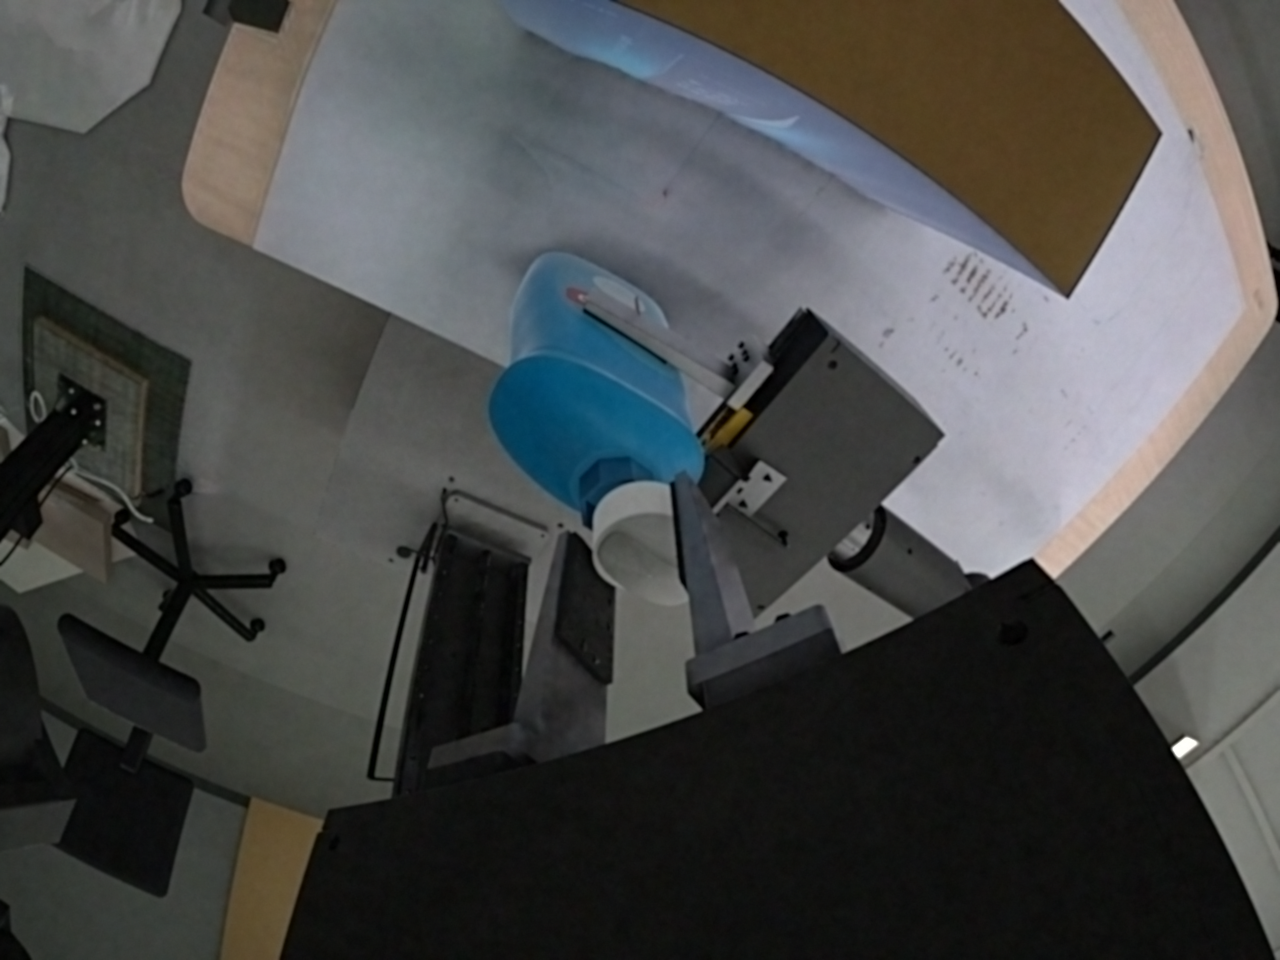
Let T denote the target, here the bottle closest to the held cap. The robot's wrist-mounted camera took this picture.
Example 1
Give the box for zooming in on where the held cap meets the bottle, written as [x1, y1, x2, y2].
[490, 430, 730, 670]
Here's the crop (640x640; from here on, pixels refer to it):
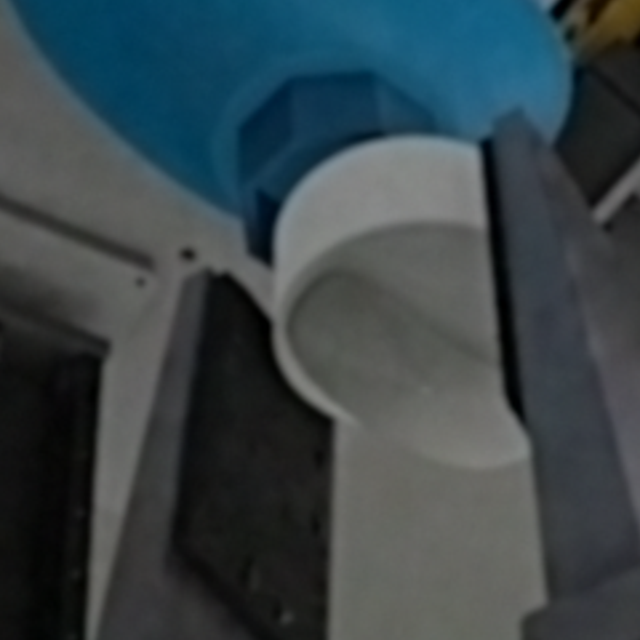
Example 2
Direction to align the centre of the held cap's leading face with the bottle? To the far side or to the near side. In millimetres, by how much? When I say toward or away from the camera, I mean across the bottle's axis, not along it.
near side, 1.7 mm
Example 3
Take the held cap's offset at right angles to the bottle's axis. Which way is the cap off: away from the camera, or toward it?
away
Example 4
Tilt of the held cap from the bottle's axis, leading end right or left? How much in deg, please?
right, 0.7°
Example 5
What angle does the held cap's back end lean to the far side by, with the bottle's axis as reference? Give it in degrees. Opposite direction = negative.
-1.1
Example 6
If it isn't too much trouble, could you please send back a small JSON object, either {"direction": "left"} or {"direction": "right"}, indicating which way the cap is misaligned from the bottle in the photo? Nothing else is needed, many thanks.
{"direction": "right"}
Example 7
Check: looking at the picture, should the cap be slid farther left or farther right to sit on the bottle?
Farther left
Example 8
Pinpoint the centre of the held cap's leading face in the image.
(407, 242)
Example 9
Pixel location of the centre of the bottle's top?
(343, 215)
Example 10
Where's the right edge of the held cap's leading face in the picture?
(538, 228)
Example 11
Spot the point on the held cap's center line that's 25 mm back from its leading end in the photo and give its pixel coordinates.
(426, 394)
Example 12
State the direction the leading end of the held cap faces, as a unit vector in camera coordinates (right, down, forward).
[-0.08, -0.60, 0.80]
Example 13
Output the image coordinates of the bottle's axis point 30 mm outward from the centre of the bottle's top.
(361, 399)
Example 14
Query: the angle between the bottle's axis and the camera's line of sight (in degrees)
40.9°
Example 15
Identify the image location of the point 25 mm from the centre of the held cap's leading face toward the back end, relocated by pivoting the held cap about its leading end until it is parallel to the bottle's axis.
(429, 397)
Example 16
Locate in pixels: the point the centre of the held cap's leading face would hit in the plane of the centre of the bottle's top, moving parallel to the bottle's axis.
(404, 219)
